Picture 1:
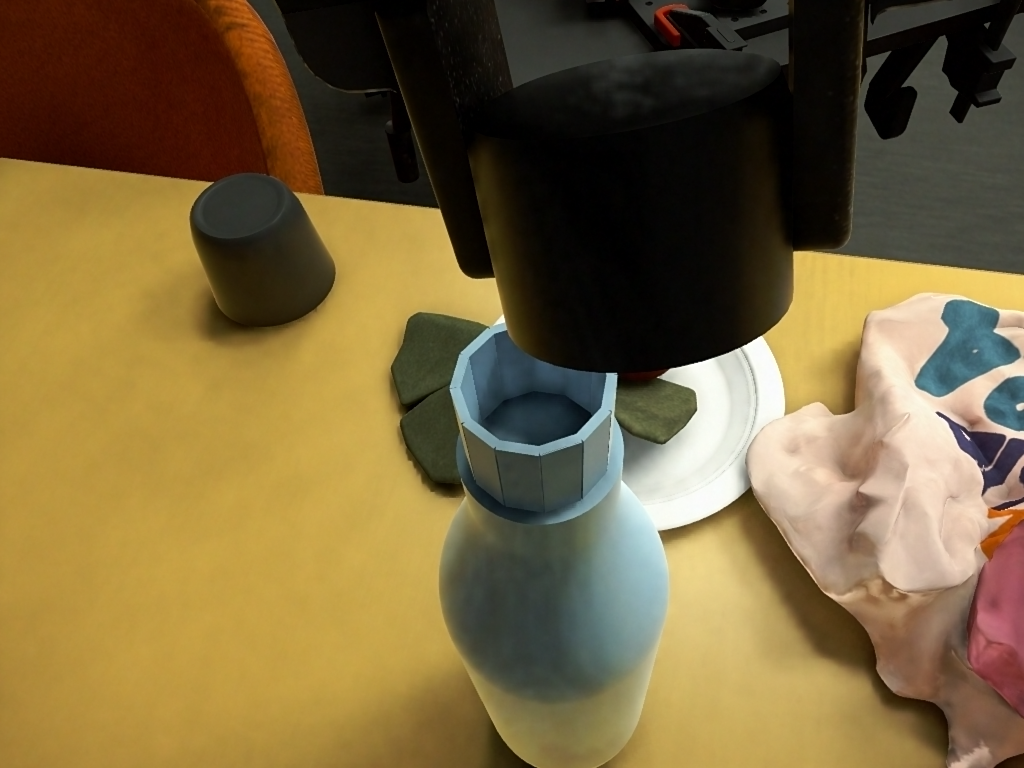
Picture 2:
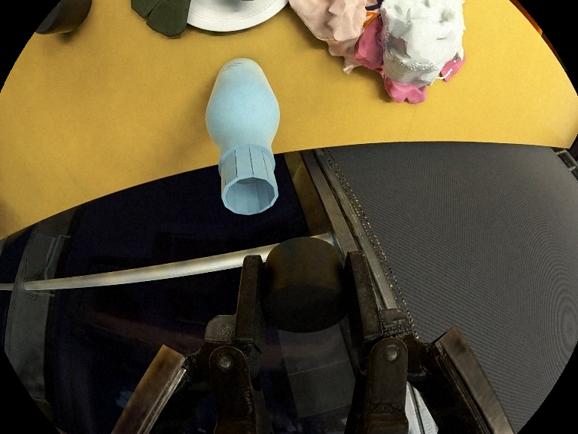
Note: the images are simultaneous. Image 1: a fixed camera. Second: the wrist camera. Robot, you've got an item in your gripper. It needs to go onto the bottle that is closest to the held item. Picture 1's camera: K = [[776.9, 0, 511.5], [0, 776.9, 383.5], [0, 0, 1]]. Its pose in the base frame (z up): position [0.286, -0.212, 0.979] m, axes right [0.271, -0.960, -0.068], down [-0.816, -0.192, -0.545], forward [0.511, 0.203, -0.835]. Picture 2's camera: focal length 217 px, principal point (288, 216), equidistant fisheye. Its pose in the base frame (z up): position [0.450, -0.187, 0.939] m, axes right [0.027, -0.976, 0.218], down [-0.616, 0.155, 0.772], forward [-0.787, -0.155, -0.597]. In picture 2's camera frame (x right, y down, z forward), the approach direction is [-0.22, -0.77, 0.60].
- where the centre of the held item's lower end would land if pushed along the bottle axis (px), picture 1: (626, 449)
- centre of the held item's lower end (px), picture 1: (644, 299)
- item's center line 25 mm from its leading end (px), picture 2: (305, 309)
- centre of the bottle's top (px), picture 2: (250, 196)
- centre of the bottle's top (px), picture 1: (533, 381)
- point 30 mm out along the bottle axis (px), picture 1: (524, 277)
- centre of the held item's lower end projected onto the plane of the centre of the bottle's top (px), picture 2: (285, 203)
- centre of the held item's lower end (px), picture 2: (303, 267)
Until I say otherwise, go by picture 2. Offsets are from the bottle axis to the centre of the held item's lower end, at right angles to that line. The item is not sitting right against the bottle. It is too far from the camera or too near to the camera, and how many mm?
Too far from the camera, by 12.2 mm.
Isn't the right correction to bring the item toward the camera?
Yes
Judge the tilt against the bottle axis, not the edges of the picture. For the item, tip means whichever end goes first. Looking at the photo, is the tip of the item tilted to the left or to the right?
To the right.
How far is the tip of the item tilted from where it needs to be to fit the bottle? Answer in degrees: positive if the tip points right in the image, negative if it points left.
+11°
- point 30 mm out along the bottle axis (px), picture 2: (257, 242)
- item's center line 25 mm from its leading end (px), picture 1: (623, 108)
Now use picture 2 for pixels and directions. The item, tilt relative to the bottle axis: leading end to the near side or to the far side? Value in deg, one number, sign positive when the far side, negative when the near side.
23
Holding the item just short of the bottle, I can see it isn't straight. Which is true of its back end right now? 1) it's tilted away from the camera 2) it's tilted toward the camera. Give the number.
2
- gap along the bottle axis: 42.2 mm
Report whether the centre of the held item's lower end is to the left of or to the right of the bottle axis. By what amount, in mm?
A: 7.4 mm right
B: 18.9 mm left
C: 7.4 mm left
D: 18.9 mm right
D
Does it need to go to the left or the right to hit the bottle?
left
